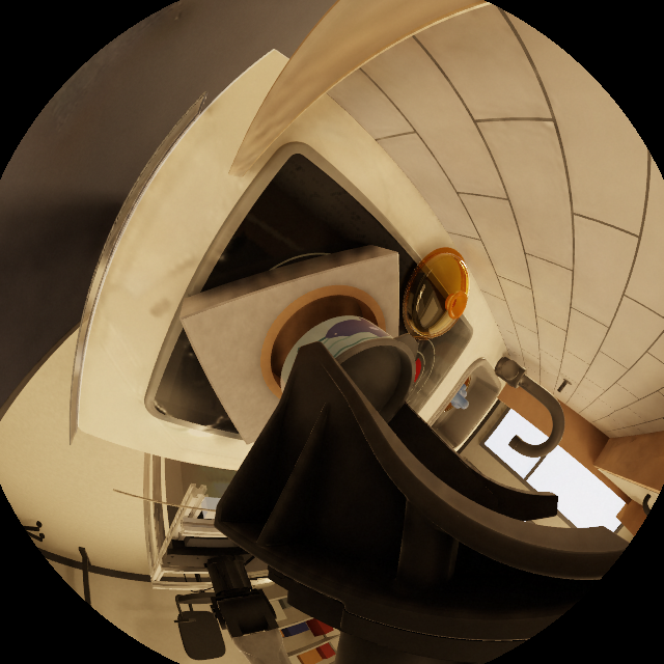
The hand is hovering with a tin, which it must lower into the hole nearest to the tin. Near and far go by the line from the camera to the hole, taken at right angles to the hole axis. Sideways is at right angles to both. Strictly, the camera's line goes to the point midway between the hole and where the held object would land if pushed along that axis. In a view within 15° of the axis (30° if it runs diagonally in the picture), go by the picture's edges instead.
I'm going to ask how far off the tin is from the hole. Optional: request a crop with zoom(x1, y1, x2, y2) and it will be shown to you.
zoom(200, 230, 450, 480)
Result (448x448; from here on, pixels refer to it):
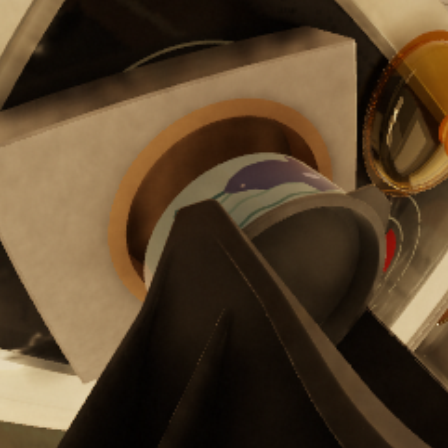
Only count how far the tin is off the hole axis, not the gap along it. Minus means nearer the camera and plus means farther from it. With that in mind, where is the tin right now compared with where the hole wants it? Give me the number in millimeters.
+5.6 mm
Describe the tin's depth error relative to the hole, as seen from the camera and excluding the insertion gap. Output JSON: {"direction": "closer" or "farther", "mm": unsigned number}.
{"direction": "farther", "mm": 5.6}
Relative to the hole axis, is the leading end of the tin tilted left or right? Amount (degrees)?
1° left
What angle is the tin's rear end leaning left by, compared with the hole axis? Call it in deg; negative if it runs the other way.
-1
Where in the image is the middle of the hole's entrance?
(231, 219)
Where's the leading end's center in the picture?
(244, 250)
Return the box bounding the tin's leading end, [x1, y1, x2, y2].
[144, 152, 327, 330]
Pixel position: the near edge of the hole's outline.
(170, 147)
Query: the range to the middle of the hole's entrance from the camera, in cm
14.2 cm
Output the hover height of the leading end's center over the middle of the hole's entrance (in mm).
8.4
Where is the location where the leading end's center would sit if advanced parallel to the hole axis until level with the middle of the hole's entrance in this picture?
(232, 236)
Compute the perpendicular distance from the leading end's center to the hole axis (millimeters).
6.6
